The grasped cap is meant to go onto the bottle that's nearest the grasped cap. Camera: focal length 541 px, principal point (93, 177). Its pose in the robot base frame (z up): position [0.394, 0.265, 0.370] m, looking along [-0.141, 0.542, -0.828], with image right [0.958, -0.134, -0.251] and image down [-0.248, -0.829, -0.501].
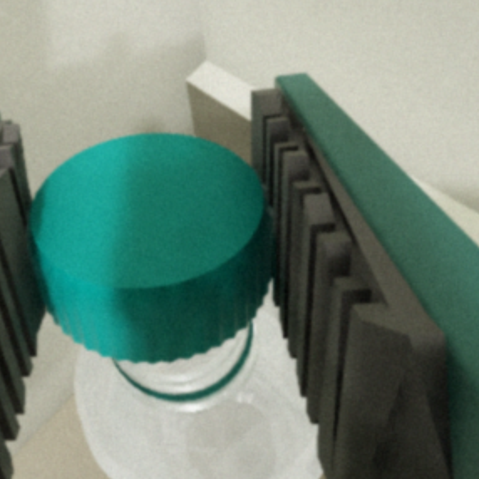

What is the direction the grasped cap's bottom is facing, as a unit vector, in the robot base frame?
[-0.12, -0.34, -0.93]
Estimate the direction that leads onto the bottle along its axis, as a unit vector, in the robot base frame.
[0.00, 0.00, -1.00]
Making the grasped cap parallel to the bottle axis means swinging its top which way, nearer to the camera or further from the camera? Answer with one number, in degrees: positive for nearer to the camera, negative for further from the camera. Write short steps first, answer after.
Bottom at (152, 262)
10 mm back along its center line: (144, 209)
If it were straight, that would be at (139, 233)
The difference has a component of 21.6 px further from the camera
At about 7.02 px/mm, that's 21.6 / 7.02 = 3.1 mm
Its top leans asin(3.1 / 10) = 18° that way, so its bottom points nearer to the camera
Answer: 18
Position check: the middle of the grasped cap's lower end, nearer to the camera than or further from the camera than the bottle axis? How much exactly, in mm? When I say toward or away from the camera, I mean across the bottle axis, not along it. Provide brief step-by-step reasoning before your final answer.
Bottom at (152, 262), bottle at (168, 305)
Gap along the axis ≈ 27.9 mm
Pushed straight on, it lands at (176, 319)
Its miss has a component of 16.0 px nearer to the camera
Scale that way ≈ 5.37 px/mm
Offset = 16.0 / 5.37 = 3.0 mm
Answer: nearer, 3.0 mm
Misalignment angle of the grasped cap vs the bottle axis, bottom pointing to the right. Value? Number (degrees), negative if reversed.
-11
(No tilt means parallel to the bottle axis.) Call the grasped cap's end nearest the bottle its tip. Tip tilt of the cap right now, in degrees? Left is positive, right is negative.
+11°
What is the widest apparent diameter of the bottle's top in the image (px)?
151 px
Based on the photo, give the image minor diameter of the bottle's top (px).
147 px
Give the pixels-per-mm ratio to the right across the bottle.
5.4
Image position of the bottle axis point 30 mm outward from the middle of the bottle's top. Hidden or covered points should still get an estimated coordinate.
(139, 240)
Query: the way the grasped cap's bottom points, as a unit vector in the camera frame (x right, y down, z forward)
[0.16, 0.78, 0.61]
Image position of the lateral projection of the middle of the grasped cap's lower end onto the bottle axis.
(141, 246)
